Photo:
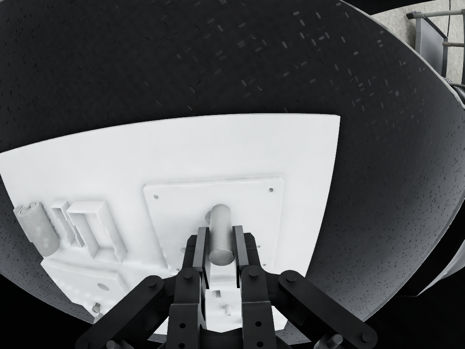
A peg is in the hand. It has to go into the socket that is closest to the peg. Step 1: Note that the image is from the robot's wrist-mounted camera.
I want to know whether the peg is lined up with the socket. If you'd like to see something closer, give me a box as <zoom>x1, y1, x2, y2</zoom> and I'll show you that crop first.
<zoom>170, 160, 290, 280</zoom>
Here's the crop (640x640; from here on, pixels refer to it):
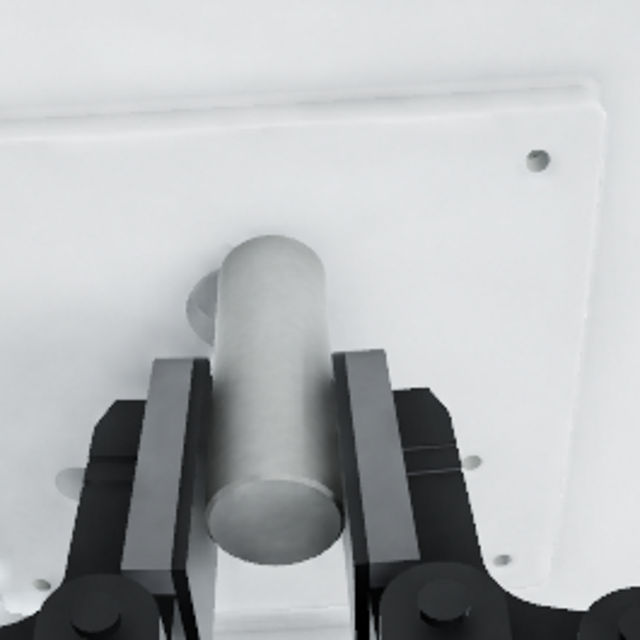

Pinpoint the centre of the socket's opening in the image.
(242, 311)

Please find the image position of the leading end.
(272, 278)

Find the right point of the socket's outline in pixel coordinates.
(298, 311)

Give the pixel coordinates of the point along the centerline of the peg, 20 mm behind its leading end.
(273, 362)

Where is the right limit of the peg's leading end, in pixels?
(325, 278)

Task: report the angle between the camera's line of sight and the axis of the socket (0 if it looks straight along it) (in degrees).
38

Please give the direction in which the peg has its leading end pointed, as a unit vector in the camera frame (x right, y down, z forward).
[-0.05, -0.41, 0.91]

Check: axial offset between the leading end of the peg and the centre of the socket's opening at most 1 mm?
yes

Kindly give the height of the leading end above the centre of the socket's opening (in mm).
0.6

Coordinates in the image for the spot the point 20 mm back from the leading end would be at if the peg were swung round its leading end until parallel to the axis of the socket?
(274, 364)

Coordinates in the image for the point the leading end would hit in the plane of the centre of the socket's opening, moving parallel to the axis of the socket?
(272, 275)

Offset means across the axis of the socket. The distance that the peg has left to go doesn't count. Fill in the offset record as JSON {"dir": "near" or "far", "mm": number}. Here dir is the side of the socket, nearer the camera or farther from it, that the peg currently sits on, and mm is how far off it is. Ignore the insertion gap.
{"dir": "near", "mm": 6.8}

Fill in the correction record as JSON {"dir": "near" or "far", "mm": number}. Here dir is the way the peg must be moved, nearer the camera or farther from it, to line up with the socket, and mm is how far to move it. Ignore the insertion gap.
{"dir": "far", "mm": 6.8}
